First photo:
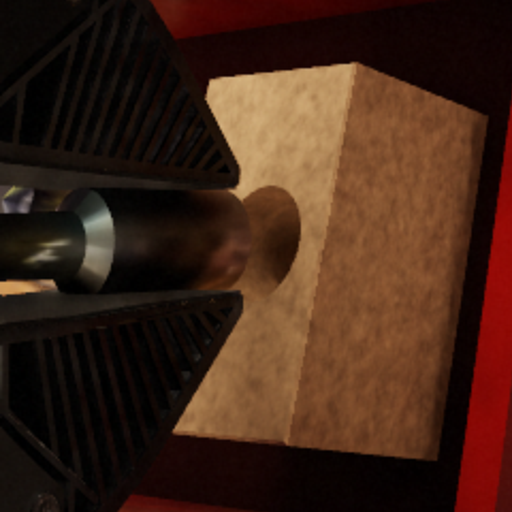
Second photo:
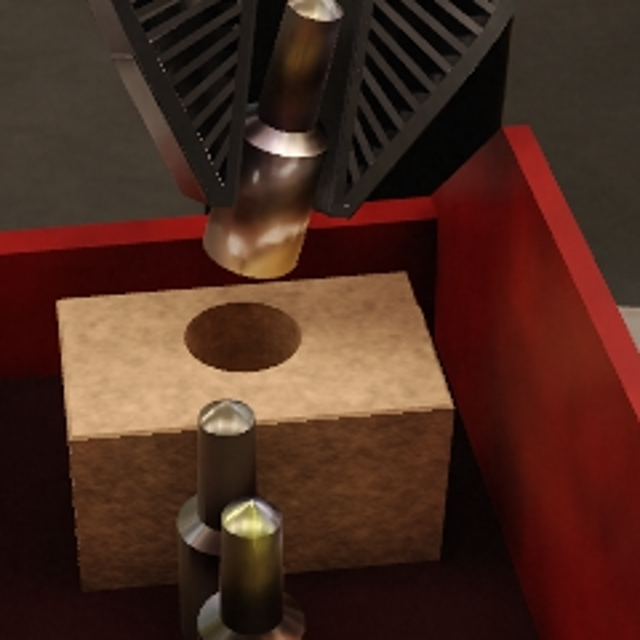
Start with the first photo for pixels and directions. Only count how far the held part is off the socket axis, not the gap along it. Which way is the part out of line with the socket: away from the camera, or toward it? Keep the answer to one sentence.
It is out of line toward the camera.
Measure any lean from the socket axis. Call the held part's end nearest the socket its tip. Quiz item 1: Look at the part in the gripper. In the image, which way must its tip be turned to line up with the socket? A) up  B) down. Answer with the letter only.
B
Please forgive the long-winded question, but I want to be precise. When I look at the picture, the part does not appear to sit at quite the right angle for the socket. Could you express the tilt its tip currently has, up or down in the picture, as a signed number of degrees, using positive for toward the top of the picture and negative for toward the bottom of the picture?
+13°
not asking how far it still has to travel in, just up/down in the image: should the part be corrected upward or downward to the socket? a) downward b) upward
b
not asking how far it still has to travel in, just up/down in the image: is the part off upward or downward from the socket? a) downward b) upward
a
